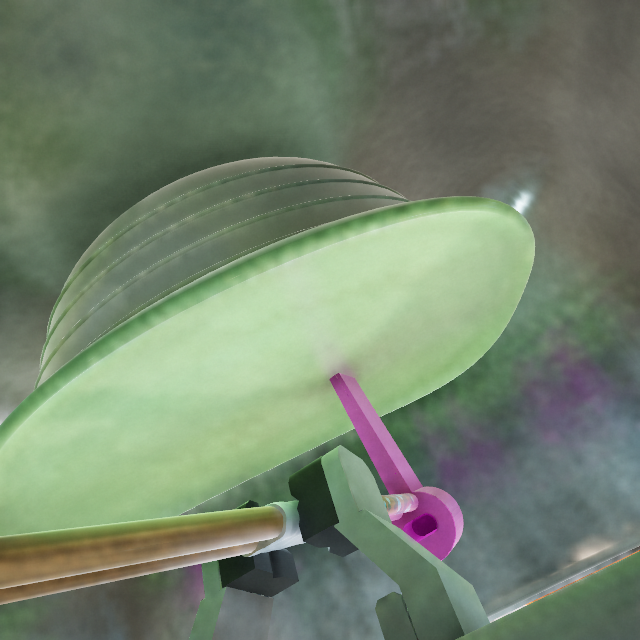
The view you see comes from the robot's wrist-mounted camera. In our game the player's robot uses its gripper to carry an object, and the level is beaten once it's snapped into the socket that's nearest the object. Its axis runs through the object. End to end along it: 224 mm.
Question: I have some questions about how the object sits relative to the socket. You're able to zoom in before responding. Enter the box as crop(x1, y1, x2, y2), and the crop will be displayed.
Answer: crop(360, 470, 470, 580)
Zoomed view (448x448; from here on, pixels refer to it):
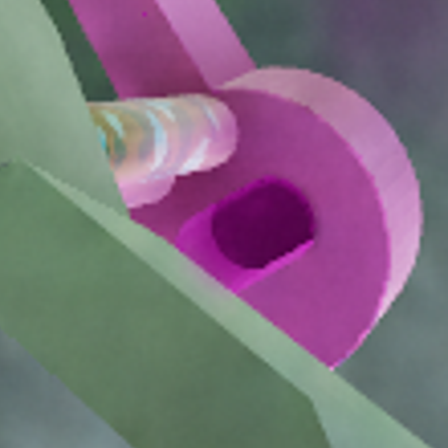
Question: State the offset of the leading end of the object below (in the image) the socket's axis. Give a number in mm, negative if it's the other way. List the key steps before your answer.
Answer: Leading end at (177, 148), socket at (244, 236)
Gap along the axis ≈ 1.3 mm
Pushed straight in, it lands at (180, 146)
Its miss has a component of 86.7 px toward the top of the picture
Scale that way ≈ 10.56 px/mm
Offset = 86.7 / 10.56 = 8.2 mm
=> -8.2
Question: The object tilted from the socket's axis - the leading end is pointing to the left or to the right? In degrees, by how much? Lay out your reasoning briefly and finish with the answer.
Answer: Leading end at (177, 148)
10 mm back along its center line: (150, 152)
If it were straight, that would be at (153, 160)
The difference has a component of 3.3 px to the left
At about 10.19 px/mm, that's 3.3 / 10.19 = 0.3 mm
Its tail end leans asin(0.3 / 10) = 2° that way, so its leading end points to the right
=> 2° right
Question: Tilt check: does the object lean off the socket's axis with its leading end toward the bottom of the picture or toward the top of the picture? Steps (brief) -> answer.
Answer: Leading end at (177, 148)
10 mm back along its center line: (150, 152)
If it were straight, that would be at (153, 160)
The difference has a component of 7.7 px toward the top of the picture
At about 10.94 px/mm, that's 7.7 / 10.94 = 0.7 mm
Its tail end leans asin(0.7 / 10) = 4° that way, so its leading end points toward the bottom of the picture
=> down
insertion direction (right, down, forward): [0.37, 0.20, 0.91]
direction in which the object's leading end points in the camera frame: [0.40, 0.27, 0.87]
